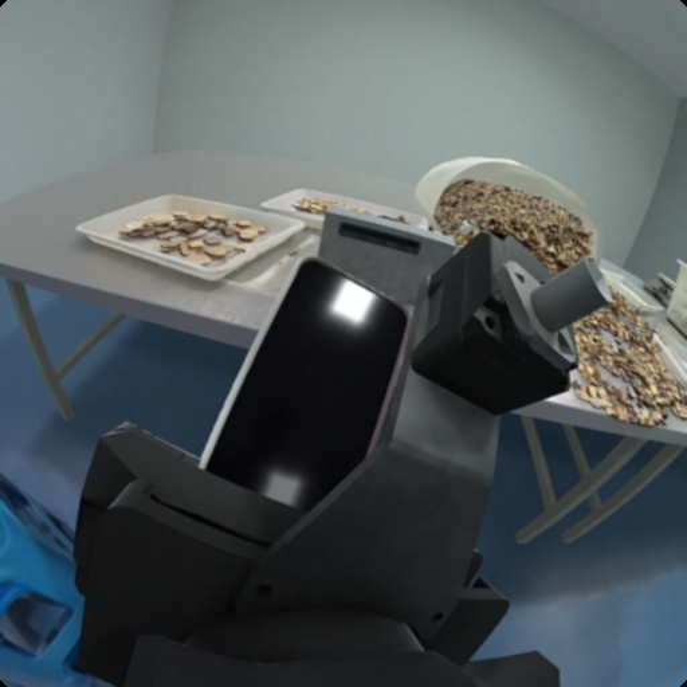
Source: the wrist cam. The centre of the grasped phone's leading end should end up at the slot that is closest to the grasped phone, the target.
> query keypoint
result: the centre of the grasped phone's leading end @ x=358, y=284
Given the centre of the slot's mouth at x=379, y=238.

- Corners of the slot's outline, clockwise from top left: x=340, y=221, x=422, y=242, x=418, y=256, x=337, y=235
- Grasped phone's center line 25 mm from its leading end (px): x=345, y=317
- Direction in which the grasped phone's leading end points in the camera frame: [0.33, -0.85, 0.41]
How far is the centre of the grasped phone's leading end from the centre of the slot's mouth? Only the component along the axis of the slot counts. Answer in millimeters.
Unclear at this size: probably 109 to 143 mm. A closer look would help.
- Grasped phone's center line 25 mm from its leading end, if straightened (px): x=352, y=303
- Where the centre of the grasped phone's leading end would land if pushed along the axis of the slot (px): x=376, y=228
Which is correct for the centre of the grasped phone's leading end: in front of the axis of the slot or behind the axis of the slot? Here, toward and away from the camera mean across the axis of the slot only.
In front
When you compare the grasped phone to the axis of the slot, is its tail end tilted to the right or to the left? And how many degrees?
Left, 4 degrees
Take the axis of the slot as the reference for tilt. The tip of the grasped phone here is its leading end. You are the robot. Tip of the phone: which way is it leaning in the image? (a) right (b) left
a
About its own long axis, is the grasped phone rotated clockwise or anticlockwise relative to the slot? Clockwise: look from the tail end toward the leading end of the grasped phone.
Clockwise
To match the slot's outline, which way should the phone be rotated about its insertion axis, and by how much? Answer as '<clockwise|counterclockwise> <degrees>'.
counterclockwise 20
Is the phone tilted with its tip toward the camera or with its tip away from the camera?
It's tilted 29° with its tip toward the camera.
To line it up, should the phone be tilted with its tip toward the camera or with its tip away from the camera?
Tilt it 29° with its tip away from the camera.
